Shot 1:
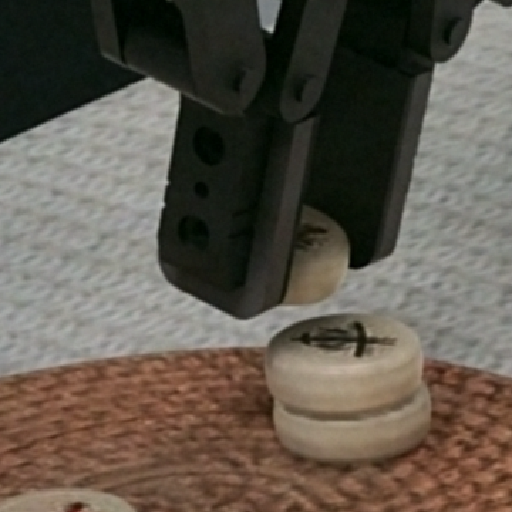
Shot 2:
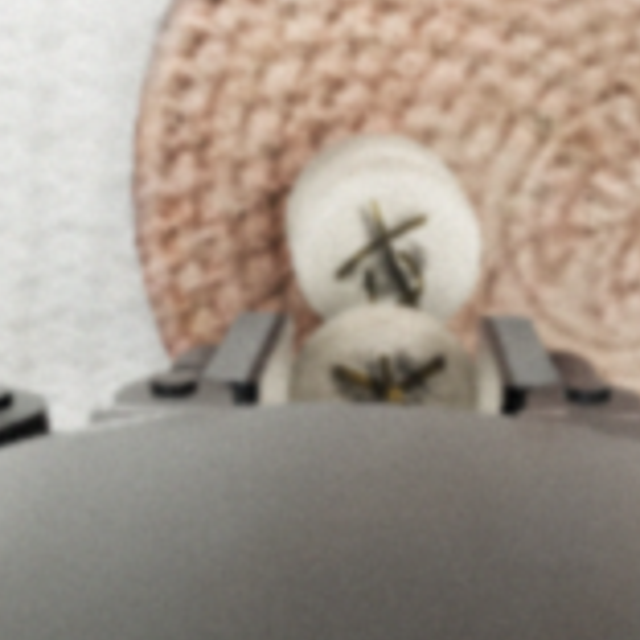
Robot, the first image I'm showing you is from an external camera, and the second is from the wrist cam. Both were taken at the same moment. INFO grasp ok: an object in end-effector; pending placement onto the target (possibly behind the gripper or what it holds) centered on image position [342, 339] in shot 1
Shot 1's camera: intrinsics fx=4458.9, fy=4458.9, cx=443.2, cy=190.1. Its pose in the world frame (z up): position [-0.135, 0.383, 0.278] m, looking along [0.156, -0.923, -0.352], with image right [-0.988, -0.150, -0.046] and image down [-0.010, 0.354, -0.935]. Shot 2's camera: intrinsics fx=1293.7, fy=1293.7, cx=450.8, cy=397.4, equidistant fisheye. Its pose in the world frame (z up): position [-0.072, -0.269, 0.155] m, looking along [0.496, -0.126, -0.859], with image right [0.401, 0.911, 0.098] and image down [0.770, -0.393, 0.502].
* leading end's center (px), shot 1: [266, 273]
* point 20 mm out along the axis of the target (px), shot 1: [335, 227]
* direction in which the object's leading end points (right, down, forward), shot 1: [-0.19, 0.89, 0.42]
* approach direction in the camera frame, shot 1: [0.05, 0.94, 0.35]
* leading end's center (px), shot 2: [383, 394]
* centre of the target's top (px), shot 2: [388, 262]
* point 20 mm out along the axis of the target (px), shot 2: [397, 329]
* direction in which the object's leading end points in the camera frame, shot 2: [-0.04, -0.29, 0.96]
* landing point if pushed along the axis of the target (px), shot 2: [380, 364]
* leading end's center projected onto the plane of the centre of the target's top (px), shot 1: [269, 320]
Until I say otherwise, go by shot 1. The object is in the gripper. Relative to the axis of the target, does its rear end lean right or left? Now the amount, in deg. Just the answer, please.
13° right
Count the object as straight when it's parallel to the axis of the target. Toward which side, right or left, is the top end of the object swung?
right
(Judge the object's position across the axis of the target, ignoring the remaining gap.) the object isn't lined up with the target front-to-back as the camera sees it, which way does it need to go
forward, toward the camera
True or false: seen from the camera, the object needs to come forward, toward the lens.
True
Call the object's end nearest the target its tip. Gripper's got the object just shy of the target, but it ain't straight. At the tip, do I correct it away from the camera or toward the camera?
Toward
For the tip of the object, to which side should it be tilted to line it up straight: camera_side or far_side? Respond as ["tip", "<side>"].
["tip", "camera_side"]
